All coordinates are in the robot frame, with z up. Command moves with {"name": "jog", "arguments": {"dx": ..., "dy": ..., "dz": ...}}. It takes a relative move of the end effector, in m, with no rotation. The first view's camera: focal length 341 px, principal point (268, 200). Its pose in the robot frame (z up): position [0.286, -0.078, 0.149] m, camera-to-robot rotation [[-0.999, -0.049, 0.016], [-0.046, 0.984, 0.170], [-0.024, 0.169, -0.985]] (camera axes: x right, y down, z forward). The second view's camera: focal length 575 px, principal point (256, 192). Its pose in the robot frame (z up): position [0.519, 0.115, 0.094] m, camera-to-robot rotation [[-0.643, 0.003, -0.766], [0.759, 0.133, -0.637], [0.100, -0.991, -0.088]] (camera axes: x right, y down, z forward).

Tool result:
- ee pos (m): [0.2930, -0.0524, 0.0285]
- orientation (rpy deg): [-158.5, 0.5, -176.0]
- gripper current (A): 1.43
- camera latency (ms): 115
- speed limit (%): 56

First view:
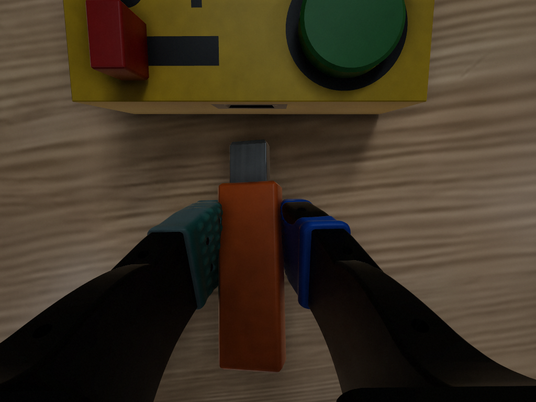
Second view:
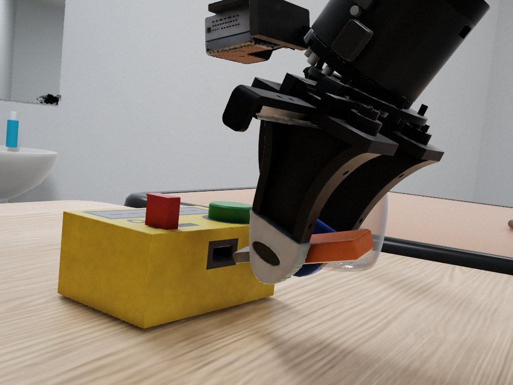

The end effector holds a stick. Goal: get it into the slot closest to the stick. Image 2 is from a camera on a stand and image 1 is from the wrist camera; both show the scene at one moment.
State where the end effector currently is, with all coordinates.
[0.2930, -0.0524, 0.0285]
